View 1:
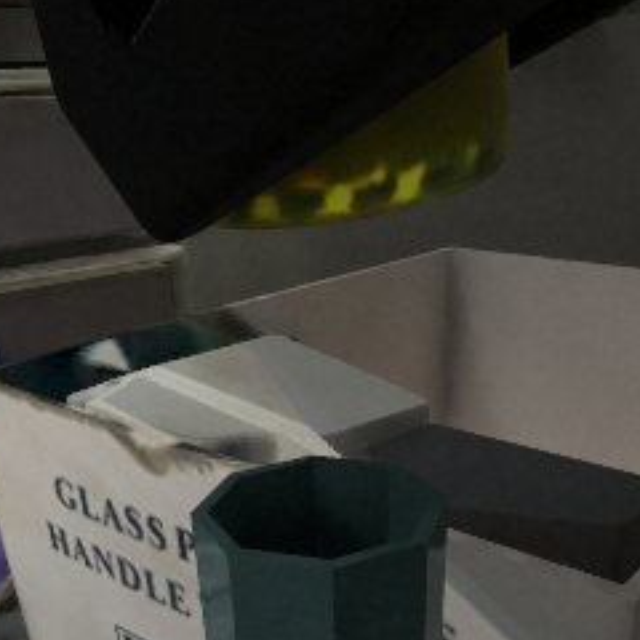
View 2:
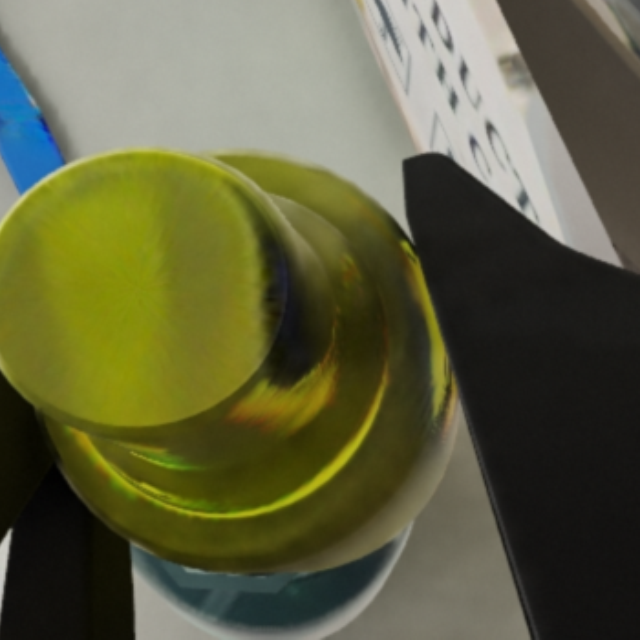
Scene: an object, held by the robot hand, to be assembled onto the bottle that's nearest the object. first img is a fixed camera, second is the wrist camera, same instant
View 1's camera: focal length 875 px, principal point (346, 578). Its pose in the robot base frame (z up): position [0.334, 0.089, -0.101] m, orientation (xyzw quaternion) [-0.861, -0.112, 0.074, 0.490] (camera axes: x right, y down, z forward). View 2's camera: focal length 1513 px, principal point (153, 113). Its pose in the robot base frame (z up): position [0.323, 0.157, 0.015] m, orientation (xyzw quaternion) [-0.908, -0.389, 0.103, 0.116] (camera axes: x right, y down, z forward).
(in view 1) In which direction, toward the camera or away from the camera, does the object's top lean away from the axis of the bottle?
toward
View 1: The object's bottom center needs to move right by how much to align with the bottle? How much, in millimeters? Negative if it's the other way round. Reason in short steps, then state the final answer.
Bottom at (334, 183), bottle at (321, 504)
Gap along the axis ≈ 26.3 mm
Pushed straight on, it lands at (341, 473)
Its miss has a component of 20.5 px right
Scale that way ≈ 10.47 px/mm
Offset = 20.5 / 10.47 = 2.0 mm
Answer: -2.0
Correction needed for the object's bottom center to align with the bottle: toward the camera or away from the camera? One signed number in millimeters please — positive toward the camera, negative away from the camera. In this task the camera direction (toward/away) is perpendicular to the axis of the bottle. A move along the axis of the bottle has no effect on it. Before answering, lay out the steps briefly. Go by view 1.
Bottom at (334, 183), bottle at (321, 504)
Gap along the axis ≈ 26.3 mm
Pushed straight on, it lands at (341, 473)
Its miss has a component of 30.4 px away from the camera
Scale that way ≈ 4.4 px/mm
Offset = 30.4 / 4.4 = 6.9 mm
Answer: 6.9
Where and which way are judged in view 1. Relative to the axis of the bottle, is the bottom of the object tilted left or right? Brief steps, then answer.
Bottom at (334, 183)
10 mm back along its center line: (316, 44)
If it were straight, that would be at (331, 43)
The difference has a component of 14.9 px left
At about 12.93 px/mm, that's 14.9 / 12.93 = 1.2 mm
Its top leans asin(1.2 / 10) = 7° that way, so its bottom points right
Answer: right
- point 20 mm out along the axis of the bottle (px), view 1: (313, 280)
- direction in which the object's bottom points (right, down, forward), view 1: [0.13, 0.81, 0.58]
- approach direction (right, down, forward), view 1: [0.02, 0.86, 0.51]
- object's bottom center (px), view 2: (282, 387)
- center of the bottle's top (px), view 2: (234, 472)
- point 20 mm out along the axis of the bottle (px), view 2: (223, 456)
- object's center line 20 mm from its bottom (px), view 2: (236, 358)
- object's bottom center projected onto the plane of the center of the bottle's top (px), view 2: (286, 419)
